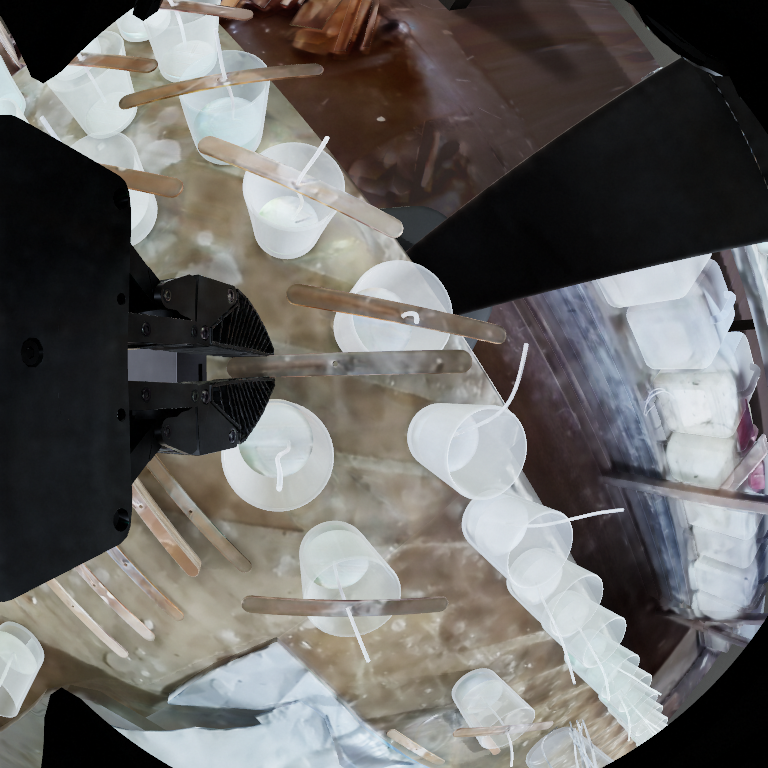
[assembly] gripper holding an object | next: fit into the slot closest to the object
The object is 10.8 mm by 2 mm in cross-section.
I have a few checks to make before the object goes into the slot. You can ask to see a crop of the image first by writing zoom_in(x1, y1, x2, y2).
zoom_in(180, 300, 330, 450)
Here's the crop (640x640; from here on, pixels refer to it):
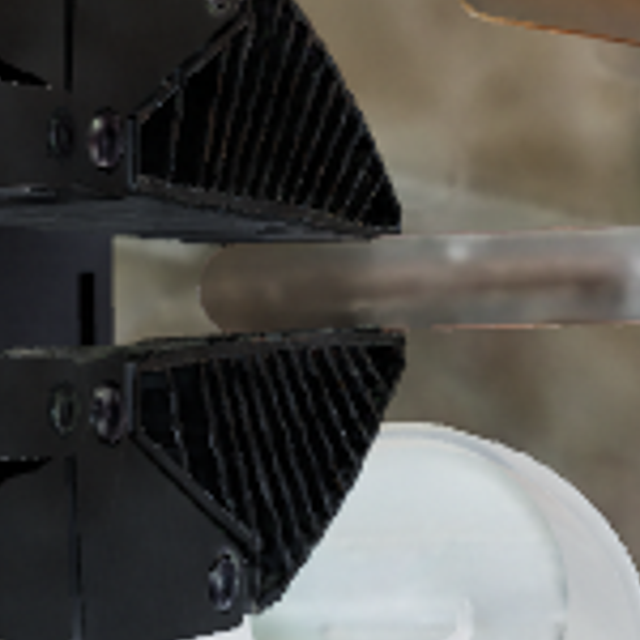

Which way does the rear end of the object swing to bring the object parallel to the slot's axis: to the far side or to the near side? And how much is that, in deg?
7.3° to the near side

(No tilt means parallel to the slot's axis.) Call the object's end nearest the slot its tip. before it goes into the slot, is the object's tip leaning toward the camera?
yes

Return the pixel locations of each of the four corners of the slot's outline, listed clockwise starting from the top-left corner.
(78, 269), (95, 270), (96, 368), (79, 369)

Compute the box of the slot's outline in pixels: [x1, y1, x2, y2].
[78, 269, 96, 369]

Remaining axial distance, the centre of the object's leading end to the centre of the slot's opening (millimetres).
16.5 mm

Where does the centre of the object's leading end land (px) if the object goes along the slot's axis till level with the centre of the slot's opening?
(94, 292)

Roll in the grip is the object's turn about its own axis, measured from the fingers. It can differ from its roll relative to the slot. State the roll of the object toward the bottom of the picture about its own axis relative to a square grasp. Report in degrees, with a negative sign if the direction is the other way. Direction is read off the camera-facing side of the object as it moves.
-1.4

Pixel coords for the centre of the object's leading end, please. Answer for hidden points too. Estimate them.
(200, 290)

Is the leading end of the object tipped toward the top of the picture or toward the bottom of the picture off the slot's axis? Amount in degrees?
0.7° down

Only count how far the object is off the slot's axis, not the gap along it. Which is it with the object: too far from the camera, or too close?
Too far from the camera, 1.6 mm.

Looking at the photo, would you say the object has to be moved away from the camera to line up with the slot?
No

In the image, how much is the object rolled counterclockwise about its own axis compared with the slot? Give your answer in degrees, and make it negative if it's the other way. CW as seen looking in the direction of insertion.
-1.2

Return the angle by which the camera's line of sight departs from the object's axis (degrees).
61.6

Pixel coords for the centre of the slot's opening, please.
(87, 319)

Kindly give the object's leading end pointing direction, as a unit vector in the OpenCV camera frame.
[-0.99, 0.02, 0.10]
